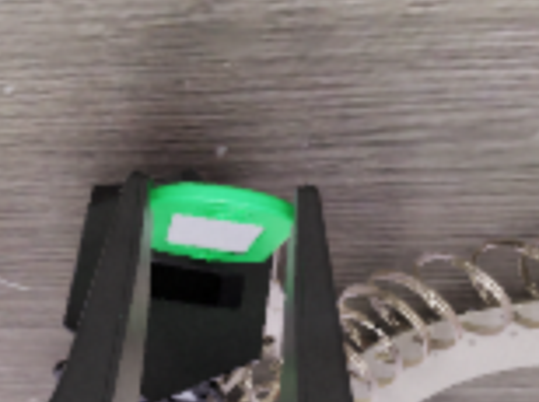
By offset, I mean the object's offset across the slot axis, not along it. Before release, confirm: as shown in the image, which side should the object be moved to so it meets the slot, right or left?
Left
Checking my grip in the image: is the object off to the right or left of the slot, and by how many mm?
Right, 5 mm
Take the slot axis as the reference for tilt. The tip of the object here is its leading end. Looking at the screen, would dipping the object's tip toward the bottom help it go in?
No
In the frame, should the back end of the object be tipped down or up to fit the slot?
down
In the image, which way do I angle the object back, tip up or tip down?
Tip up
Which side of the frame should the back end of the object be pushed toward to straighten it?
Right
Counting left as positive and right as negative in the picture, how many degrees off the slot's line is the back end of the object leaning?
3°
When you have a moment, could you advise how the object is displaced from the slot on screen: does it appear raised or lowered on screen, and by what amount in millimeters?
Raised, 5 mm
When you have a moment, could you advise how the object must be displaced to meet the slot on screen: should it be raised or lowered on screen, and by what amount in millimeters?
Lowered, 5 mm
